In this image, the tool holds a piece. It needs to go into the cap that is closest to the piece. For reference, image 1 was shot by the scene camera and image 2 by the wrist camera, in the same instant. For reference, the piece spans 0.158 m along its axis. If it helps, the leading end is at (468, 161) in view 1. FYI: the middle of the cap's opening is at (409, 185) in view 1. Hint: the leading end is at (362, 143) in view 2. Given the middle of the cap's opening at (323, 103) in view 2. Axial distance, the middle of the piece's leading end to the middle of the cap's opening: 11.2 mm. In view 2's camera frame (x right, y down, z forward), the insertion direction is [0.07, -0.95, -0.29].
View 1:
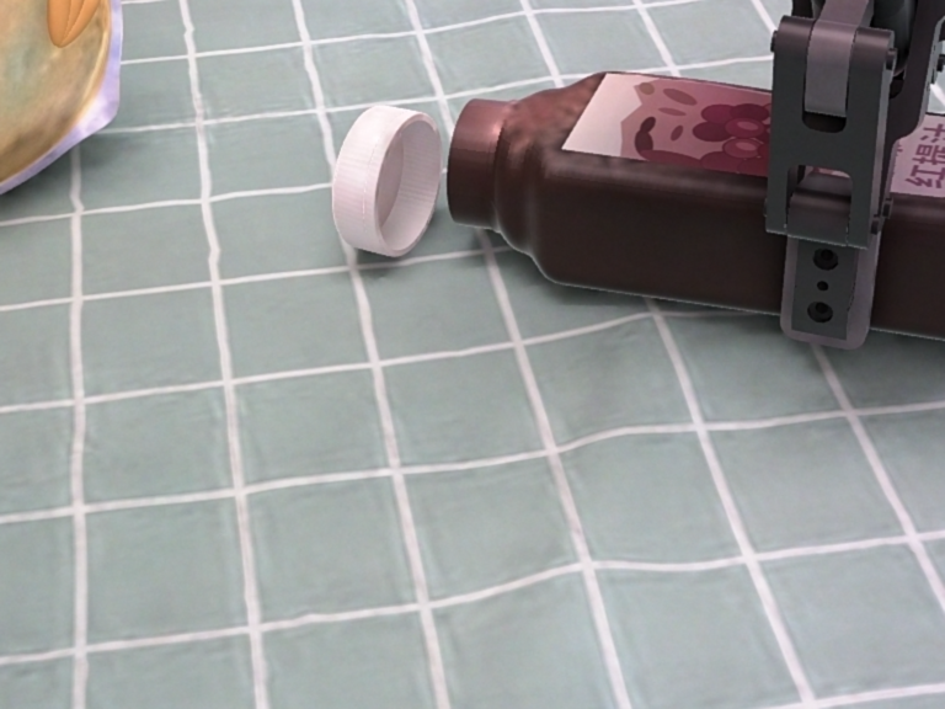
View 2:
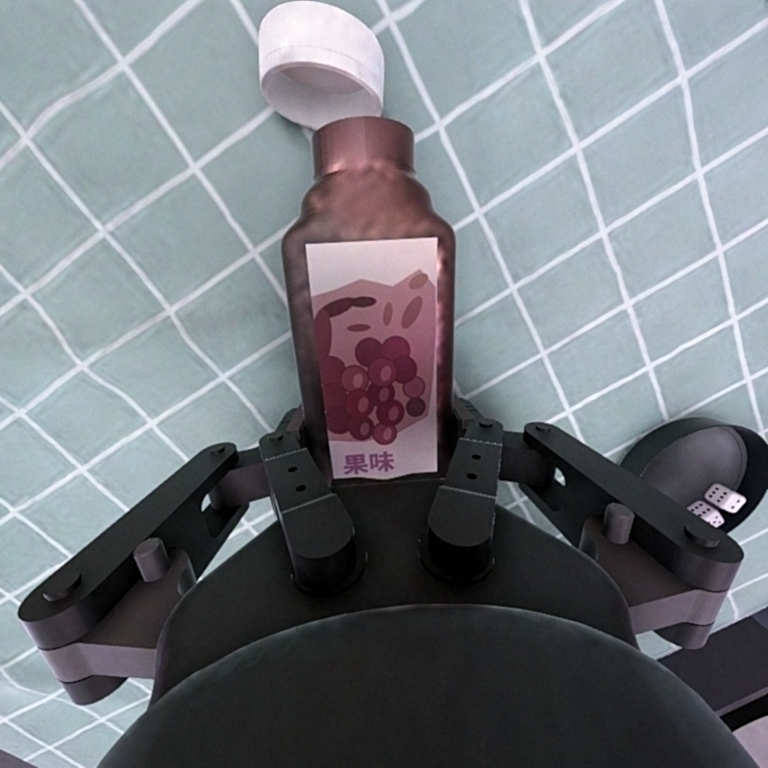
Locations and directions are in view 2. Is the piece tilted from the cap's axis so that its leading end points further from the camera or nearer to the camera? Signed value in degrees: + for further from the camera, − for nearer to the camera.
+1
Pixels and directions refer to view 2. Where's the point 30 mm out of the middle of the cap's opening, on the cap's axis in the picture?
(322, 201)
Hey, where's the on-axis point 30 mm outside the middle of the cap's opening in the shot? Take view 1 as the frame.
(506, 207)
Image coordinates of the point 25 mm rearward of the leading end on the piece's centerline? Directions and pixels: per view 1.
(553, 172)
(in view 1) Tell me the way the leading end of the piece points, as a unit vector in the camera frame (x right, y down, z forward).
[-0.94, -0.15, 0.30]
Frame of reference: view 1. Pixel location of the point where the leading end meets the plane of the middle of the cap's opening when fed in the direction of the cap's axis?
(432, 153)
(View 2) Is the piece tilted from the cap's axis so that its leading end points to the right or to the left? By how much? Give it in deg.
7° left
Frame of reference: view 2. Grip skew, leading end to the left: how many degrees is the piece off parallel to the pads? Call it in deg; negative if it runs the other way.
0
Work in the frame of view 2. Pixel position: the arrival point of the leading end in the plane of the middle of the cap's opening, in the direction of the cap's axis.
(364, 104)
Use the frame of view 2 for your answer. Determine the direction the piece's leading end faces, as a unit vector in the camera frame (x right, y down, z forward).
[-0.06, -0.96, -0.29]
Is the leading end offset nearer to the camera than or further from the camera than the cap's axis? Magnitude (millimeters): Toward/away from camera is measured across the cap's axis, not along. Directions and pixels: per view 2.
4 mm nearer
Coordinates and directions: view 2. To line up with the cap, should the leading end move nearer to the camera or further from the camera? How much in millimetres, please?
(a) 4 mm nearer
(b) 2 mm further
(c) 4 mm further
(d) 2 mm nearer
c
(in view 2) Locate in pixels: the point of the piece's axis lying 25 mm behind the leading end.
(367, 221)
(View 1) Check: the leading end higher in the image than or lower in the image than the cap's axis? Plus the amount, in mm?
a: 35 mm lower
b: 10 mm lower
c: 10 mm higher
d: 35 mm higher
c
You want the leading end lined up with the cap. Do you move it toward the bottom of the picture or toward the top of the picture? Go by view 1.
Down
